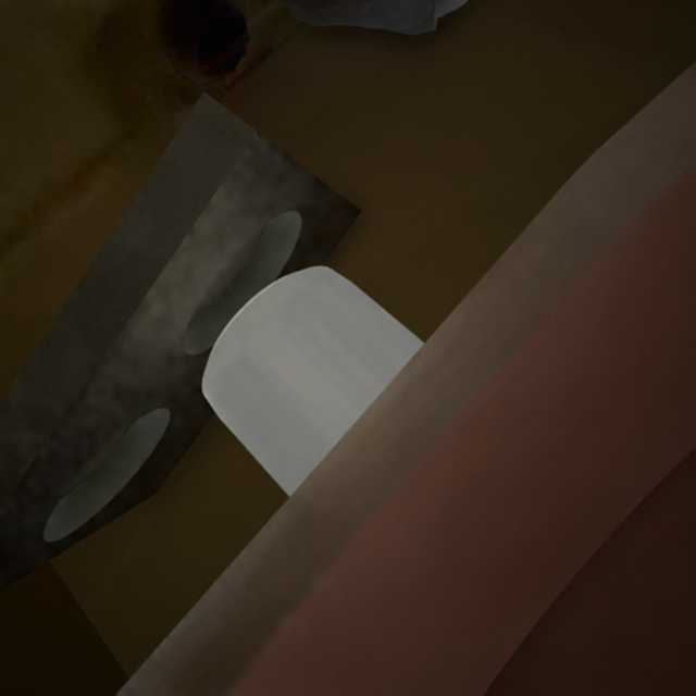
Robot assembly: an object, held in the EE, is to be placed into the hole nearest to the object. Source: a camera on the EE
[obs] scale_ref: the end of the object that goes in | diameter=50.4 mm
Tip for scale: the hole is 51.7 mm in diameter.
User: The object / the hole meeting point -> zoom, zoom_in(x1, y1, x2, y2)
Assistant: zoom_in(0, 80, 430, 510)
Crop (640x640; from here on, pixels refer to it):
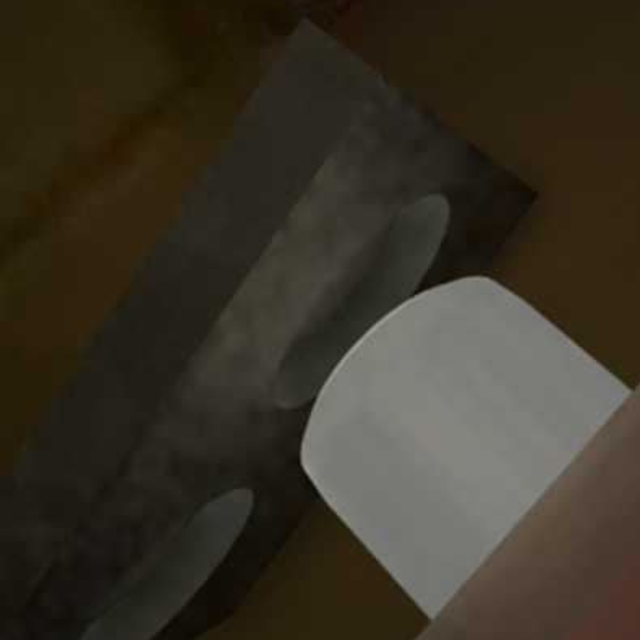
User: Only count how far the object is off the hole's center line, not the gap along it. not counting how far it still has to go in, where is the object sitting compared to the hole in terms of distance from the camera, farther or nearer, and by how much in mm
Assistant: nearer, 10.4 mm
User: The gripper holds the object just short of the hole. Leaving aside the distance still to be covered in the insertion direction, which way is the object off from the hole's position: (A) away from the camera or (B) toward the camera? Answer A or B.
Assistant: B
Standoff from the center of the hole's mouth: 15.3 mm
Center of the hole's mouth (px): (365, 304)
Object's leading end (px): (396, 371)
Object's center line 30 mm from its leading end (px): (510, 481)
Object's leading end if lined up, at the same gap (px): (425, 352)
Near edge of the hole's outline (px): (333, 276)
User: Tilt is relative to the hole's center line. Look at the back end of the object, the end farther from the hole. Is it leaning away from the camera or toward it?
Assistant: Toward it
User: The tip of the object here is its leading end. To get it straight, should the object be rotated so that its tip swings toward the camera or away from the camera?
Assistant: Toward the camera
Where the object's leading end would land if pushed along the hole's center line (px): (332, 320)
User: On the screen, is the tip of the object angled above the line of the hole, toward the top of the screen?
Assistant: Yes
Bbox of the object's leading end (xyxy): [299, 275, 483, 460]
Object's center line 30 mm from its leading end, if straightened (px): (524, 472)
